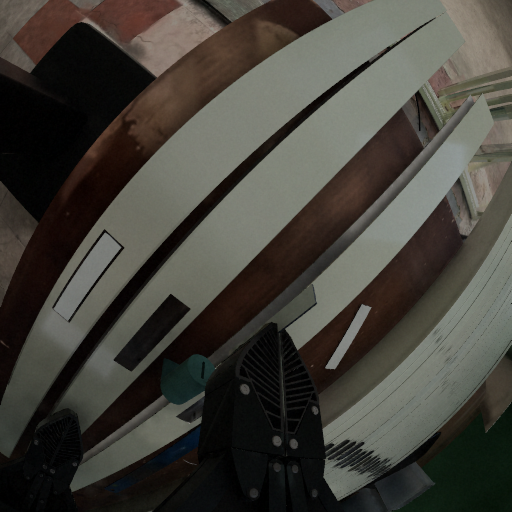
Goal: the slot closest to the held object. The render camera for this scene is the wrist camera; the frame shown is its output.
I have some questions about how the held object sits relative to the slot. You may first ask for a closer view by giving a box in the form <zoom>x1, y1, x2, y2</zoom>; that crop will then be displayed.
<zoom>160, 330, 260, 430</zoom>
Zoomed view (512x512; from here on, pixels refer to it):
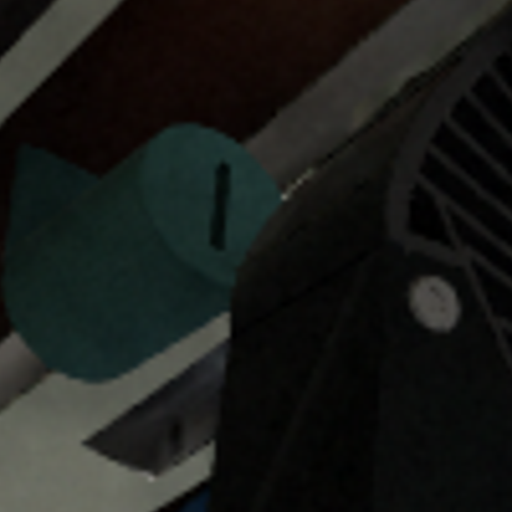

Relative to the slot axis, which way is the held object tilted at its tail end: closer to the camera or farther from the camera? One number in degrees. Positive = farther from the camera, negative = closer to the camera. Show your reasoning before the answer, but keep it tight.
If it were straight, the held object would be seen about 55° from end-on
It's seen about 43° from end-on
Its tail end leans 55 - 43 = 12° closer to the camera, so its leading end points farther from the camera
Answer: -12

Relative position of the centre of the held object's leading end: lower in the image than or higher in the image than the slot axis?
lower

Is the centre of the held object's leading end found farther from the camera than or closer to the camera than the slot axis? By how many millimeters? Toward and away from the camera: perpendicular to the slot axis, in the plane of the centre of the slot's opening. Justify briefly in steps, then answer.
Leading end at (350, 154), slot at (220, 204)
Gap along the axis ≈ 21.5 mm
Pushed straight in, it lands at (246, 227)
Its miss has a component of 6.9 px farther from the camera
Scale that way ≈ 4.76 px/mm
Offset = 6.9 / 4.76 = 1.4 mm
Answer: farther, 1.4 mm

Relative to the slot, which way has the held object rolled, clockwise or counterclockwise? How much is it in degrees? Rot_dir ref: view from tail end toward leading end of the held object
0 deg
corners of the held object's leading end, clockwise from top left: (353, 108), (360, 111), (348, 201), (341, 198)
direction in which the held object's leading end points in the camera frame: [-0.61, 0.65, 0.45]
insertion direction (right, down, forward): [-0.70, 0.66, 0.27]
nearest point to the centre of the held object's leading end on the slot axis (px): (323, 129)
